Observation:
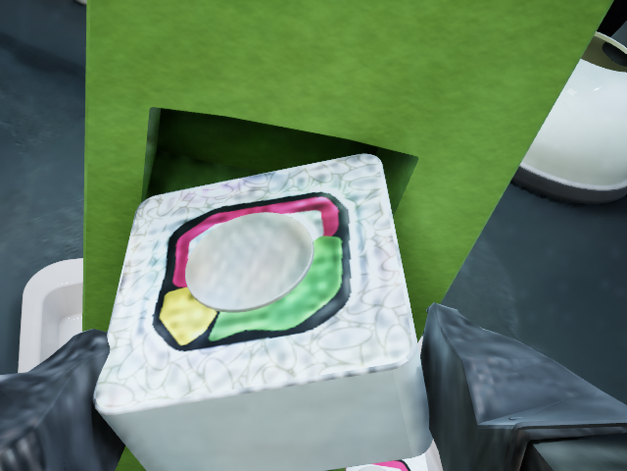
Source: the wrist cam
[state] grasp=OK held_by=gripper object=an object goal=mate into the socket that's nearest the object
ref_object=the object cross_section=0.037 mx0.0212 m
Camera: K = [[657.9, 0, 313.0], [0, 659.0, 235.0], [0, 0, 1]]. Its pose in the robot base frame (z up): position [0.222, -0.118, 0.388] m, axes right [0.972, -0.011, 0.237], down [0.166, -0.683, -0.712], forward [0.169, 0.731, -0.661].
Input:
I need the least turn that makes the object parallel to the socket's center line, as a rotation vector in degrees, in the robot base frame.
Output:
[0, 0, -1]
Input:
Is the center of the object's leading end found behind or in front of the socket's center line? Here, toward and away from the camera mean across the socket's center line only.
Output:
Behind
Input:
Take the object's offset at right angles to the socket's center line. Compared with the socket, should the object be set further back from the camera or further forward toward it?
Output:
Further forward
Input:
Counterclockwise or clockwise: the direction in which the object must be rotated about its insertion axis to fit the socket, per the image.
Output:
clockwise
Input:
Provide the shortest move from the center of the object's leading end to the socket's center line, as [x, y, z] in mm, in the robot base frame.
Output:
[-0.7, 0.0, 4.6]
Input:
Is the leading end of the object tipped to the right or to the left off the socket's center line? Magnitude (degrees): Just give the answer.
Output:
Left, 1 degree
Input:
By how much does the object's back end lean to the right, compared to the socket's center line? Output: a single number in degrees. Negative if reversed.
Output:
1
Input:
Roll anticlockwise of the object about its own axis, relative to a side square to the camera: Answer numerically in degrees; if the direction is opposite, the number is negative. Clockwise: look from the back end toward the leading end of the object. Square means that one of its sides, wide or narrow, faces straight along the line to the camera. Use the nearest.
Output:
15
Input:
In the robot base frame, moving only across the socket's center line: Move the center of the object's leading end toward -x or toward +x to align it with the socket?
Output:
-x
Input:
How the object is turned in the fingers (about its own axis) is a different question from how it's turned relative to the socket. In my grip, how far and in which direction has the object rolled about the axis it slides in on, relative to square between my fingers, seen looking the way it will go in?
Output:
11° counterclockwise
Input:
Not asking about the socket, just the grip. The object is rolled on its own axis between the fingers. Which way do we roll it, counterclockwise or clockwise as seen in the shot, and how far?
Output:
Clockwise, 11°
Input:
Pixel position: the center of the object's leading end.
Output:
(272, 222)
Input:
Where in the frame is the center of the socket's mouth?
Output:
(274, 191)
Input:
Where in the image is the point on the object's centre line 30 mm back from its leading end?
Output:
(272, 383)
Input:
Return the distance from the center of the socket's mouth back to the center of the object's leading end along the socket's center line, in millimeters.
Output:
1.9 mm
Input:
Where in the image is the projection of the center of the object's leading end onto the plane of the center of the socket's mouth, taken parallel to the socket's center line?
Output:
(273, 214)
